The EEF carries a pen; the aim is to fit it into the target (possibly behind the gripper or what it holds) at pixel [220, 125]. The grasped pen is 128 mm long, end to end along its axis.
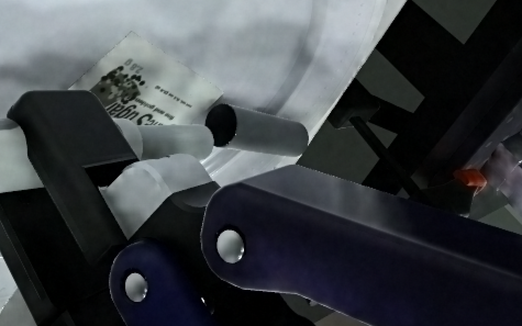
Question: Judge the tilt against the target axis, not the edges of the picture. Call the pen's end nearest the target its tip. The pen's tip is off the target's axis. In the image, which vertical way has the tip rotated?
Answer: Up
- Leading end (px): (199, 142)
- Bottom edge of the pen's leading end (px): (197, 160)
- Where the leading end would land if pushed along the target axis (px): (223, 145)
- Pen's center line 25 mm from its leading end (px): (148, 145)
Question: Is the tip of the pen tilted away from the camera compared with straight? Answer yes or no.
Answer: yes
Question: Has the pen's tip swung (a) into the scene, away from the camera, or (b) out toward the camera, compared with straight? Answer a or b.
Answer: a
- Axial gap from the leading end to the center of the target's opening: 11.9 mm
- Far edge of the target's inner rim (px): (205, 122)
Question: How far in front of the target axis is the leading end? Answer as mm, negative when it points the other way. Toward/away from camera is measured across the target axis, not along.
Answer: 2.7
